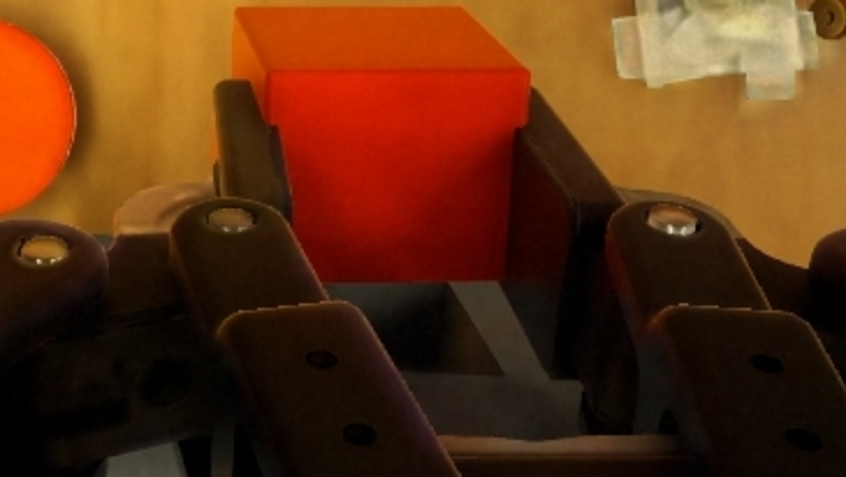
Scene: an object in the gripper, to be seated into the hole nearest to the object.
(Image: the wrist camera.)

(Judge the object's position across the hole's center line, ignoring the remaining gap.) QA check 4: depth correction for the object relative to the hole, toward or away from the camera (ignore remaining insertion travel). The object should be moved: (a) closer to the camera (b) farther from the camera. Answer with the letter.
b
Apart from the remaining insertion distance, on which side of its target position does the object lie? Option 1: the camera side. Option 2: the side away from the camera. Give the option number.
1
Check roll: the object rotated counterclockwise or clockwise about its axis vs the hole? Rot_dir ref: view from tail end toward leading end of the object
Counterclockwise
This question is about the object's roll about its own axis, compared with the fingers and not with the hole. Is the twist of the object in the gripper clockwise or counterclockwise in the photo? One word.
counterclockwise
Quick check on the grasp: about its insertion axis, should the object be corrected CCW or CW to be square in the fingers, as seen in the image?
CW
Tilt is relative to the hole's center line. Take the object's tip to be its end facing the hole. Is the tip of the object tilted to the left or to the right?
The tip is tilted to the right.
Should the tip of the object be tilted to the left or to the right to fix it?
The tip should be tilted to the left.
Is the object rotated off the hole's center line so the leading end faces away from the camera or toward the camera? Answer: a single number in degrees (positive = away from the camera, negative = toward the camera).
6
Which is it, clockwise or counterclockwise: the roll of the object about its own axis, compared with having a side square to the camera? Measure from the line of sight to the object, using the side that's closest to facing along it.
Counterclockwise
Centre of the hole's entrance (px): [354, 317]
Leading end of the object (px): [361, 231]
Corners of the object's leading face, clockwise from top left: [228, 187], [450, 184], [520, 283], [254, 287]
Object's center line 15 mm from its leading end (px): [367, 128]
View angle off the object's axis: 66 degrees
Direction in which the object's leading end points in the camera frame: [-0.01, 0.96, 0.27]
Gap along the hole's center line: 15.4 mm
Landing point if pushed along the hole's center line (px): [350, 336]
